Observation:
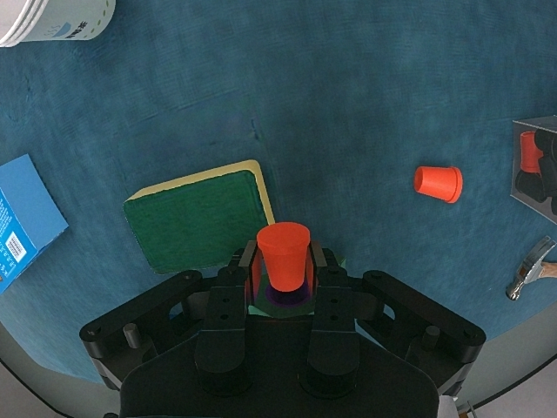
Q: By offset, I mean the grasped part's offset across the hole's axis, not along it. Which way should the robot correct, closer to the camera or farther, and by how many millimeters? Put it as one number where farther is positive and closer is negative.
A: +11.1 mm
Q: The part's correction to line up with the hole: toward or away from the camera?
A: Away
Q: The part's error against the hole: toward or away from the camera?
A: Toward
